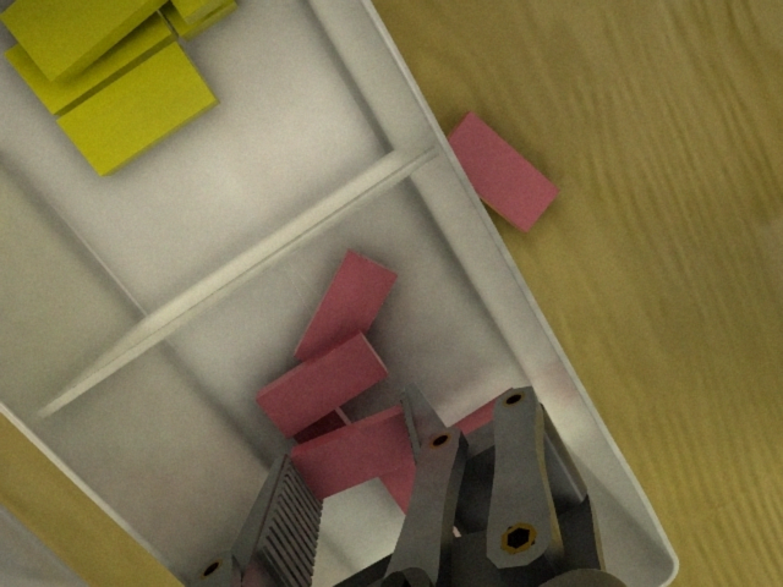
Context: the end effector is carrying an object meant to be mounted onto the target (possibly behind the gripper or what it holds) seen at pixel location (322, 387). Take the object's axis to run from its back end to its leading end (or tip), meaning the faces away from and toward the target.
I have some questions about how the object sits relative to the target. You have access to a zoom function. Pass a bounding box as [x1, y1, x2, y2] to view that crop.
[170, 217, 540, 587]
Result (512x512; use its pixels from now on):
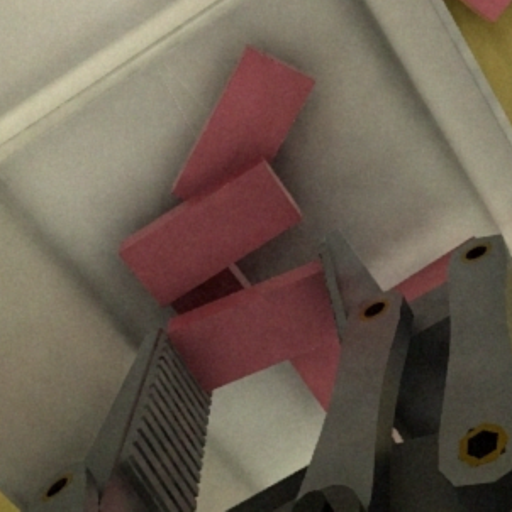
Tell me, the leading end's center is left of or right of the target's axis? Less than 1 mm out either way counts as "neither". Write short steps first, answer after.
Leading end at (262, 318), target at (211, 236)
Gap along the axis ≈ 3.8 mm
Pushed straight on, it lands at (261, 310)
Its miss has a component of 45.9 px right
Scale that way ≈ 3.72 px/mm
Offset = 45.9 / 3.72 = 12.3 mm
Answer: right
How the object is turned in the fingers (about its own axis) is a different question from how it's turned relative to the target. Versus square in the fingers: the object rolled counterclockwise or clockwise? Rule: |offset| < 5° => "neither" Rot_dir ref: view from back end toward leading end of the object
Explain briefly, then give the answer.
Across its leading end, its midline runs from (184, 349) to (340, 287)
Square in the fingers, that would run from (189, 359) to (335, 277)
So it's rolled about 8° clockwise
Answer: clockwise
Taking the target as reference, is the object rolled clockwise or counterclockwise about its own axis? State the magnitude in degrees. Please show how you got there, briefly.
Across its leading end, its midline runs from (184, 349) to (340, 287)
Matched to the target, that would run from (192, 362) to (332, 273)
So it's rolled about 11° clockwise
Answer: clockwise, 11°
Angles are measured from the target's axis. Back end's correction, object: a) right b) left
a
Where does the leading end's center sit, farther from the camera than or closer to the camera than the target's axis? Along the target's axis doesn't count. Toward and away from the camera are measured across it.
farther
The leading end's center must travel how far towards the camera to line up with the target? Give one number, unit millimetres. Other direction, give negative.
23.6
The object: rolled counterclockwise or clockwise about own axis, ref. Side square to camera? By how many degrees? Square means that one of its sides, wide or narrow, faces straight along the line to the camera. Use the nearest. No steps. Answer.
counterclockwise, 19°
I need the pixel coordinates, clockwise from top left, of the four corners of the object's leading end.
(169, 318), (327, 255), (352, 318), (198, 380)
